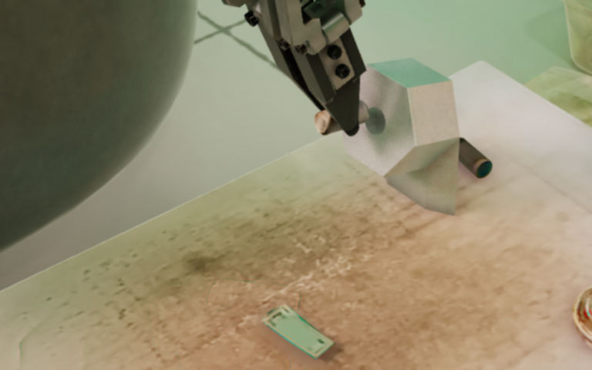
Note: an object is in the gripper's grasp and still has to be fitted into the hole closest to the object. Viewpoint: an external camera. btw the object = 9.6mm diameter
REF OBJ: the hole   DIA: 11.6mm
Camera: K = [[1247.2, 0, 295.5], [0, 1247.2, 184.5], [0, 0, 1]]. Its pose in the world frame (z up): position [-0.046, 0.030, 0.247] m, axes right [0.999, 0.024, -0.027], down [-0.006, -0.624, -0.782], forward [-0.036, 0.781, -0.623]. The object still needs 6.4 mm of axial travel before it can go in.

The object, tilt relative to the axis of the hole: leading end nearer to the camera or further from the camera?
nearer
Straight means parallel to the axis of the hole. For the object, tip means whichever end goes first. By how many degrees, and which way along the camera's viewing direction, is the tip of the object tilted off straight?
10.2° toward the camera
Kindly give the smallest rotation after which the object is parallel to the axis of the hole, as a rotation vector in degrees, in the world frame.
[-6, 9, 5]
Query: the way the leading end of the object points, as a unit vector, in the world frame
[0.79, 0.60, -0.13]
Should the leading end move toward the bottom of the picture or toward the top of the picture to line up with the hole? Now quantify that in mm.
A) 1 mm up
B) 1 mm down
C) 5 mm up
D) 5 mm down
D
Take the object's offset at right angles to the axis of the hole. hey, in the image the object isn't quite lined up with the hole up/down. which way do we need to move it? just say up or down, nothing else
down
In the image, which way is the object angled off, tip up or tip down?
Tip up
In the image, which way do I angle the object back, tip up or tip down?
Tip down
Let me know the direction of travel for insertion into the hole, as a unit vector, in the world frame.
[0.70, 0.64, -0.31]
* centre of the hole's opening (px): (375, 121)
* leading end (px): (362, 111)
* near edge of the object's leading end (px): (369, 109)
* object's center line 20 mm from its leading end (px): (322, 123)
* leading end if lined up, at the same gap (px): (364, 123)
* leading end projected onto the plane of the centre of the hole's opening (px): (373, 109)
